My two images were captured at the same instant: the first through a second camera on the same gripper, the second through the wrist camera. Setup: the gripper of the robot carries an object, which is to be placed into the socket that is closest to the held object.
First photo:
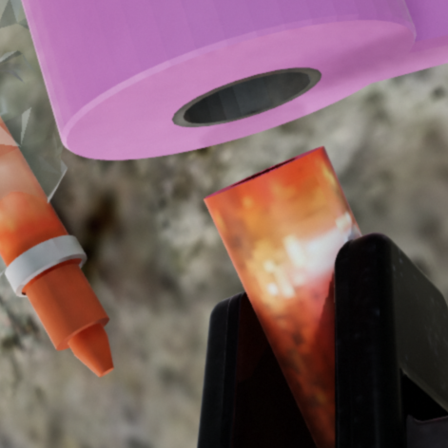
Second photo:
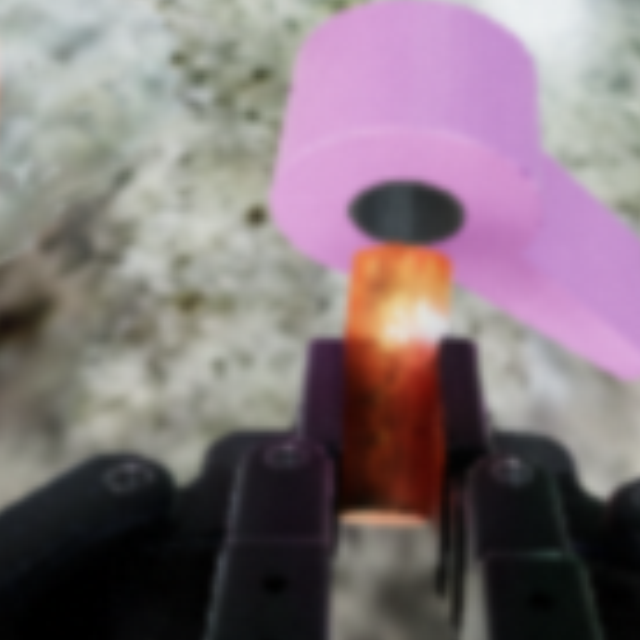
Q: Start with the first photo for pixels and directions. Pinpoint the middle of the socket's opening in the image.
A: (248, 99)

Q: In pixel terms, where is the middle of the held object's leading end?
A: (264, 172)

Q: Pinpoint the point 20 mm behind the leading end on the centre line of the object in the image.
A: (319, 298)

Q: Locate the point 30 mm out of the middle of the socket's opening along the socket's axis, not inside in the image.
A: (312, 293)

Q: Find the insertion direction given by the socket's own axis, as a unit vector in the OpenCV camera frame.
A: [-0.33, -0.93, 0.15]

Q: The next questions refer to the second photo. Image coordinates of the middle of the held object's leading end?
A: (402, 262)

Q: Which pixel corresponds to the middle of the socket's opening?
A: (407, 214)

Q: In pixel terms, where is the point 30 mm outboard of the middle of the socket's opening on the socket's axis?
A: (395, 368)

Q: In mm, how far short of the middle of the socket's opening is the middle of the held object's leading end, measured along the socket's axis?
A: 11.4 mm

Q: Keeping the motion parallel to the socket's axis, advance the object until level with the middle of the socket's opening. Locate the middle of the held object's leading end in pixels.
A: (406, 208)

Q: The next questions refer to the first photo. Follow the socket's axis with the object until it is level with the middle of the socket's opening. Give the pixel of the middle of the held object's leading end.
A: (240, 98)

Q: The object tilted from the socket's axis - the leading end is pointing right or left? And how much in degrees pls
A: Left, 6 degrees

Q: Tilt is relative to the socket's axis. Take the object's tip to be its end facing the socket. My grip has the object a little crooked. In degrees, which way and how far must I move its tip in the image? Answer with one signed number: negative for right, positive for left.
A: -6°

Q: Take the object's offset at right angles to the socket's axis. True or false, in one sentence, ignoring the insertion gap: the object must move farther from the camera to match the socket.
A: True, it must move farther from the camera.

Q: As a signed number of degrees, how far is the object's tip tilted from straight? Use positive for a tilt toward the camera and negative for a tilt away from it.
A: +10°

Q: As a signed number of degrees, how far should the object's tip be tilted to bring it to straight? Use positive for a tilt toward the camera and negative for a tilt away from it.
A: -10°

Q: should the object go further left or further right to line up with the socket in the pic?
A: further right

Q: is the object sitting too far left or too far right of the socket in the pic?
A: too far left
